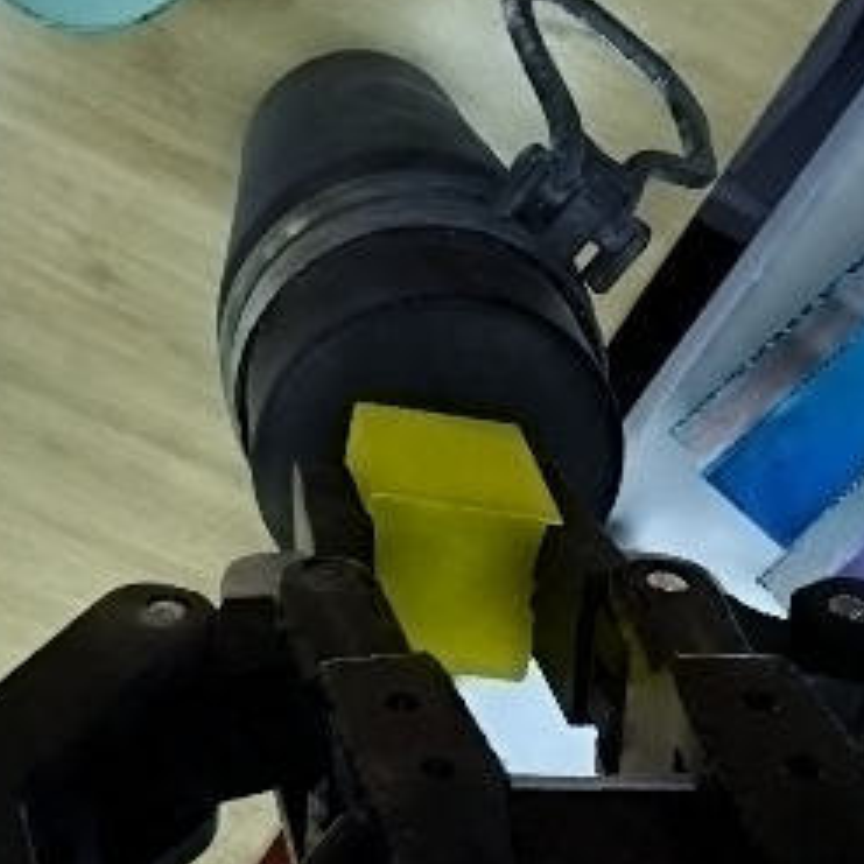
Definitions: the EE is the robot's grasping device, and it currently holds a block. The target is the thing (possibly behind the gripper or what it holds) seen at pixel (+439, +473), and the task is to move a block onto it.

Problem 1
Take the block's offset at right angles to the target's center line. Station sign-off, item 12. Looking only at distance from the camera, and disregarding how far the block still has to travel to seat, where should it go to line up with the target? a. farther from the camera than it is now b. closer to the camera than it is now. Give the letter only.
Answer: a
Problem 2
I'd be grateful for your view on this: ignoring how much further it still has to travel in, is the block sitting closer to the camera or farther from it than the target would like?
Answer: closer
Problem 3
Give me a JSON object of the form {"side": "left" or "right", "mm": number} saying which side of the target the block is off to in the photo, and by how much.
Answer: {"side": "left", "mm": 3.2}
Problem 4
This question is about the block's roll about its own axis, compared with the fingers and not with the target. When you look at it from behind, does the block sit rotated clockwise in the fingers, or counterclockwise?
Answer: clockwise
